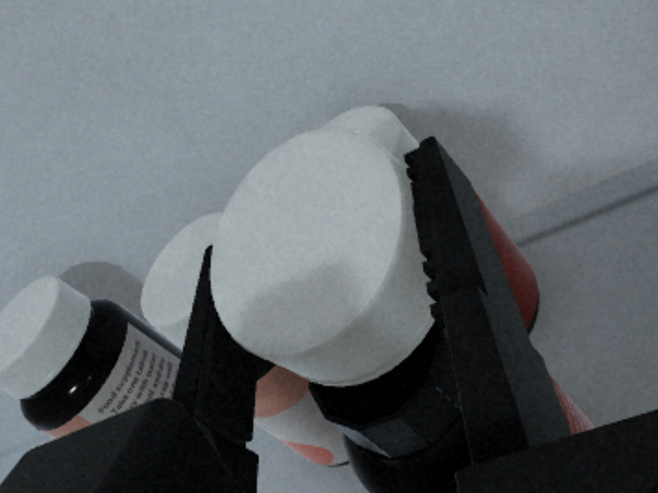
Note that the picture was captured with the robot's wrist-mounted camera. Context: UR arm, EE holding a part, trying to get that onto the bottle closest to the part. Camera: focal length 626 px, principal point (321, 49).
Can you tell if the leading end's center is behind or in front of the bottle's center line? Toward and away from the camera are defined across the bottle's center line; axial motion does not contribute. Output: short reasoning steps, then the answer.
Leading end at (349, 263), bottle at (372, 343)
Gap along the axis ≈ 38.4 mm
Pushed straight on, it lands at (435, 348)
Its miss has a component of 52.6 px toward the viewer
Scale that way ≈ 3.25 px/mm
Offset = 52.6 / 3.25 = 16.2 mm
=> In front
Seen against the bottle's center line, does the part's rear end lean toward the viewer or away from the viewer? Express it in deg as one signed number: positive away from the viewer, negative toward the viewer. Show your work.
Leading end at (349, 263)
10 mm back along its center line: (323, 246)
If it were straight, that would be at (323, 237)
The difference has a component of 5.5 px toward the viewer
At about 3.11 px/mm, that's 5.5 / 3.11 = 1.8 mm
Its rear end leans asin(1.8 / 10) = 10° that way, so its leading end points away from the viewer
=> -10
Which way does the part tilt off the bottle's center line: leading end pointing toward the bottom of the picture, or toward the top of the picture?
Up
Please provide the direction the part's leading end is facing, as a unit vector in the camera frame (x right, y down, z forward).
[0.56, 0.55, 0.62]
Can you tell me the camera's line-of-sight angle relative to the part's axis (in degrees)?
38
